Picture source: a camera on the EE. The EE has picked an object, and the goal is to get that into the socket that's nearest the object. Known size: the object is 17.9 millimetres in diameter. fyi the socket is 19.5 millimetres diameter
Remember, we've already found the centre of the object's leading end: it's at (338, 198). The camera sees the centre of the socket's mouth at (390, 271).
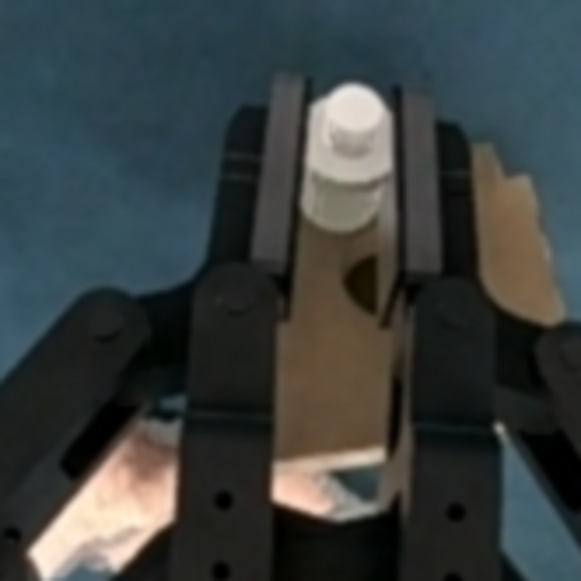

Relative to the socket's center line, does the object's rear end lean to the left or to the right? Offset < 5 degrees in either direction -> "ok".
ok
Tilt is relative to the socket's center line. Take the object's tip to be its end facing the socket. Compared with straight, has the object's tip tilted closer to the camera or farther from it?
Closer to the camera.
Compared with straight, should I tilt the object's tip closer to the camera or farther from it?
Farther from the camera.
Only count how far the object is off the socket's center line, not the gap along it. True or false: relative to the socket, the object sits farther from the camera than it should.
True
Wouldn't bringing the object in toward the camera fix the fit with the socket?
Yes
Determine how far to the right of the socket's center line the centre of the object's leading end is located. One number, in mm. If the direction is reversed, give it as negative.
-11.2
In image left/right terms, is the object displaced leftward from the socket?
Yes
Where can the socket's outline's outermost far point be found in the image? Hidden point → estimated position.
(394, 225)
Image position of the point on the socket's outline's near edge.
(385, 318)
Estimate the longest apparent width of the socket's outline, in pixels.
100
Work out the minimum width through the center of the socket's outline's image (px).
93
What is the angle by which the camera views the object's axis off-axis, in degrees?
31
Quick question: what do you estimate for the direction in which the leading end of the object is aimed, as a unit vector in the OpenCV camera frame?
[-0.07, 0.61, 0.79]
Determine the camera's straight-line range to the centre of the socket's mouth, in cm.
17.9 cm
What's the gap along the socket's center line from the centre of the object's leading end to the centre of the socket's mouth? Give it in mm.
16.8 mm
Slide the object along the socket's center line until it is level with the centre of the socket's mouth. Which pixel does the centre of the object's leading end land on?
(337, 231)
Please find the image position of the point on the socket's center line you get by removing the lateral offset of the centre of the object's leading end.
(396, 241)
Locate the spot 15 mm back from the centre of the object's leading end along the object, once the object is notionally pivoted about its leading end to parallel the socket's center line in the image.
(339, 163)
